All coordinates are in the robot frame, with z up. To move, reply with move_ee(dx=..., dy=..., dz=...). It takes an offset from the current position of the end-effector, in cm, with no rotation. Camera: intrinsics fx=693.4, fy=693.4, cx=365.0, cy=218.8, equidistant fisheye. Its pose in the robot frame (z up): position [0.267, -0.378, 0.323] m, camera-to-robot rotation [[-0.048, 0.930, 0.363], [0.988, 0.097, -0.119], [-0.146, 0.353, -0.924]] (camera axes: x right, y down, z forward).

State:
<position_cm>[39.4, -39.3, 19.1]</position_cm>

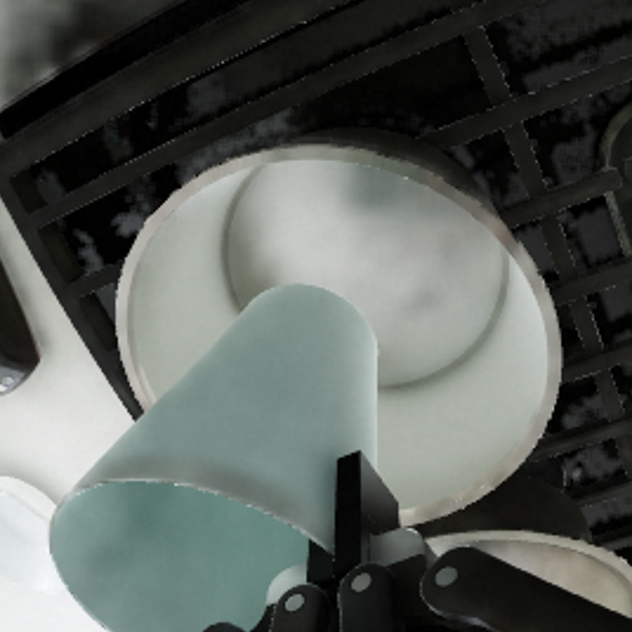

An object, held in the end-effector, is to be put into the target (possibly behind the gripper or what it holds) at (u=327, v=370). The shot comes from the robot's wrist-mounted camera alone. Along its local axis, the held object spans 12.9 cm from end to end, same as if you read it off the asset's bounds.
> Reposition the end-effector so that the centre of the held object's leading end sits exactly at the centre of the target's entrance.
move_ee(dx=1.4, dy=0.8, dz=-0.3)

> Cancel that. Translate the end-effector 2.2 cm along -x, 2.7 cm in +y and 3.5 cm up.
move_ee(dx=-2.2, dy=2.7, dz=3.5)
